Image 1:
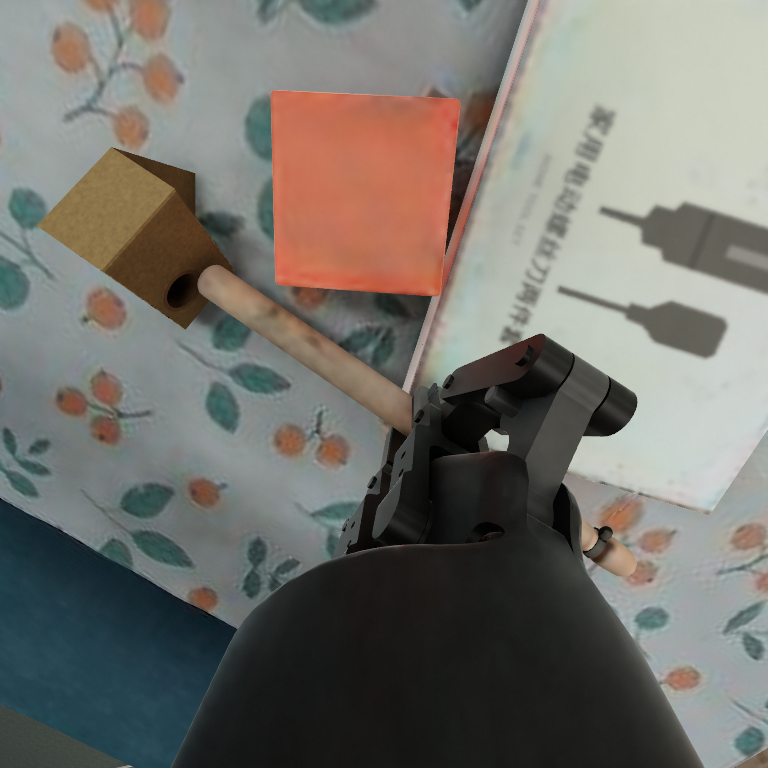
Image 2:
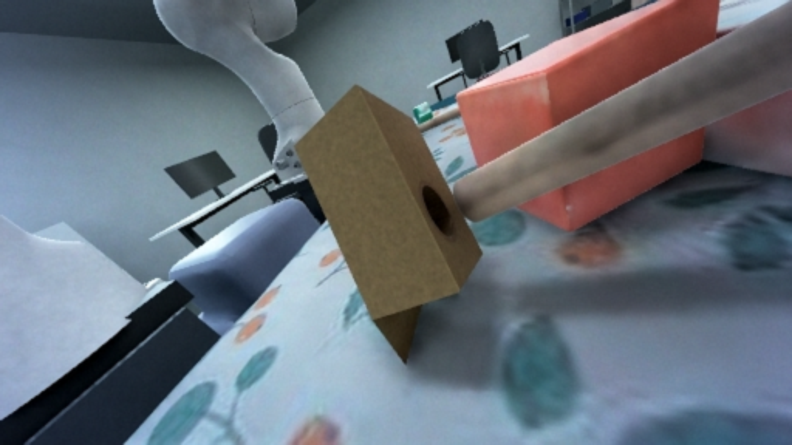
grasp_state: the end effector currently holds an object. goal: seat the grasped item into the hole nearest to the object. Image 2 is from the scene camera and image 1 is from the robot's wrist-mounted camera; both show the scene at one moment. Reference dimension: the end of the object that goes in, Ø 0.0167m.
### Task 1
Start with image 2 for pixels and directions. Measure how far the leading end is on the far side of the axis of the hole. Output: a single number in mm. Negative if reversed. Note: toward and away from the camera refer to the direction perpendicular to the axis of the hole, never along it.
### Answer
11.9

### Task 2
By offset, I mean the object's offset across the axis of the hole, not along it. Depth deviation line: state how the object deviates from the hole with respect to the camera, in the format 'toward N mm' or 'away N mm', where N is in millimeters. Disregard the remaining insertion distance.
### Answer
away 11.9 mm

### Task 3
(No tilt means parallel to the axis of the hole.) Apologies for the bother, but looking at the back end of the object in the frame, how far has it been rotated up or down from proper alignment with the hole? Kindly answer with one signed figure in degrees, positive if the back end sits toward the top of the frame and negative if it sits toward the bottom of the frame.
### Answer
-2°
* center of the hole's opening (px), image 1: [183, 290]
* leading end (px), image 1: [205, 276]
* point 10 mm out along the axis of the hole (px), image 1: [199, 302]
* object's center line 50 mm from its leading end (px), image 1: [289, 333]
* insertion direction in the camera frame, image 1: [-0.83, -0.55, 0.10]
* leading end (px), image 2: [458, 205]
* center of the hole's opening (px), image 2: [438, 210]
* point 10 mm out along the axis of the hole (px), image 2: [466, 196]
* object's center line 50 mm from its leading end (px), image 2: [629, 123]
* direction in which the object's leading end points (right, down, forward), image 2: [-0.78, 0.40, 0.48]
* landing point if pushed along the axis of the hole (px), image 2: [449, 209]
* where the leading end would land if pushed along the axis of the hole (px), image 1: [200, 272]

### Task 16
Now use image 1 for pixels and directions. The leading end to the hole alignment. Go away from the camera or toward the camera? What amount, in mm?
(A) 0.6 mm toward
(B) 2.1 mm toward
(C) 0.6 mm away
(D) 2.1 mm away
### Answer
B
